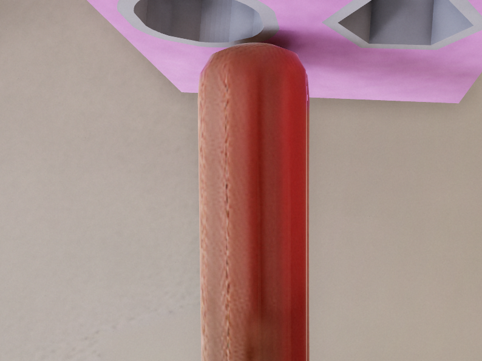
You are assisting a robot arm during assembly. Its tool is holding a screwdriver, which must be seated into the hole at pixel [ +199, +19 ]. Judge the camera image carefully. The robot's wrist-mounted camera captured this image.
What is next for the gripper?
Tilt the screwdriver's rear end 5° to the left and 5° nearer to the camera, pivoting on its leading end. Move the screwdriver 8.7 mm to the left and 6.0 mm nearer to the camera. Then push it straight in.

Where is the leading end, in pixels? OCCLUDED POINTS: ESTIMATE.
[254, 45]

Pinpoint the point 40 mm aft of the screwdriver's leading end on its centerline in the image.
[255, 291]

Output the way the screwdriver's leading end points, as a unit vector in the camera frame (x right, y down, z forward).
[-0.01, -1.00, -0.07]

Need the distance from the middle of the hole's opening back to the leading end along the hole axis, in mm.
0.9 mm

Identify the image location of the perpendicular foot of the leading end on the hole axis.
[199, 25]

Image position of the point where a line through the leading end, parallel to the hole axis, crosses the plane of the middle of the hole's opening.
[254, 39]
